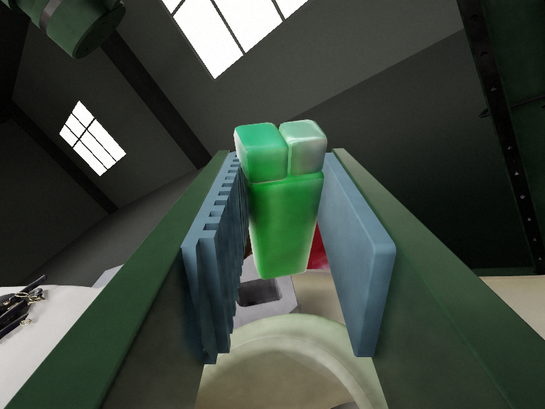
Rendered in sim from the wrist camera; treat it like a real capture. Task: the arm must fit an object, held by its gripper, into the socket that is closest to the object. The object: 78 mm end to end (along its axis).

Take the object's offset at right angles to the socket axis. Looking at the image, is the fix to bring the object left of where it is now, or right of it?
The fix is to bring it left.
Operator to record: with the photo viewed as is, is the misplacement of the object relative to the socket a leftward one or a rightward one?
Rightward
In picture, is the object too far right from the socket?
Yes
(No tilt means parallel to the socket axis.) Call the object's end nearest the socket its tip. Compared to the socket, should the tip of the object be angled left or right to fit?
Right.
